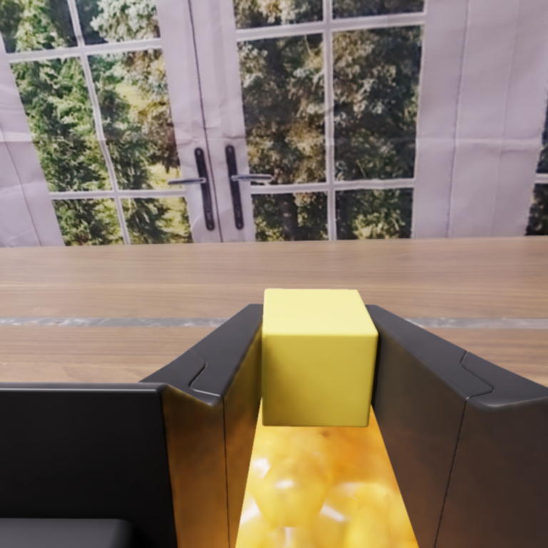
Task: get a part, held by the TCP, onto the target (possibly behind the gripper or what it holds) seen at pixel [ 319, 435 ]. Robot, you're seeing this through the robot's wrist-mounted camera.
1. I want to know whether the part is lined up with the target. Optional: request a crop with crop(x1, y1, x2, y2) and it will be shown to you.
crop(190, 270, 440, 520)
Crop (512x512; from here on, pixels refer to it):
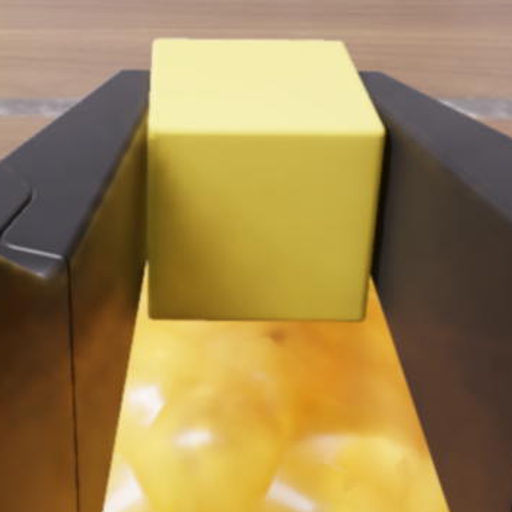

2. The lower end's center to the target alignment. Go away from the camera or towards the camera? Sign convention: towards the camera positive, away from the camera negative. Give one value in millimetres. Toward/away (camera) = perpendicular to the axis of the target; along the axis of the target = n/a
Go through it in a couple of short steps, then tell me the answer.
Lower end at (248, 256), target at (265, 339)
Gap along the axis ≈ 16.4 mm
Pushed straight on, it lands at (253, 358)
Its miss has a component of 18.6 px towards the camera
Scale that way ≈ 5.47 px/mm
Offset = 18.6 / 5.47 = 3.4 mm
Answer: -3.4

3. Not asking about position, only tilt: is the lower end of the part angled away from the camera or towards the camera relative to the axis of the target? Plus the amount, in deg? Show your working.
If it were straight, the part would be seen about 52° from end-on
It's seen about 54° from end-on
Its tail end leans 54 - 52 = 2° away from the camera, so its lower end points towards the camera
Answer: 2° towards

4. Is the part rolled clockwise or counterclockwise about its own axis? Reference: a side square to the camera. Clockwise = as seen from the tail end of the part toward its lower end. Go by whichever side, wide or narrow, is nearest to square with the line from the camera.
counterclockwise

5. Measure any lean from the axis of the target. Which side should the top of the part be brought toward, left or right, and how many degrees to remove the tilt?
Left, 5°

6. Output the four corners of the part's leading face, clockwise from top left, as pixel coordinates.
(152, 201), (329, 203), (366, 325), (147, 322)

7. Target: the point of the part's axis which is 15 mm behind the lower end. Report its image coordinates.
(253, 151)

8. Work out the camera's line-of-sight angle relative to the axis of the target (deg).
47

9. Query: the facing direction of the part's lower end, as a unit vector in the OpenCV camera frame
[-0.01, 0.94, 0.35]

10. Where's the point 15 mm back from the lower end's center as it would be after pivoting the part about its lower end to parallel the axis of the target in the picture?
(243, 153)
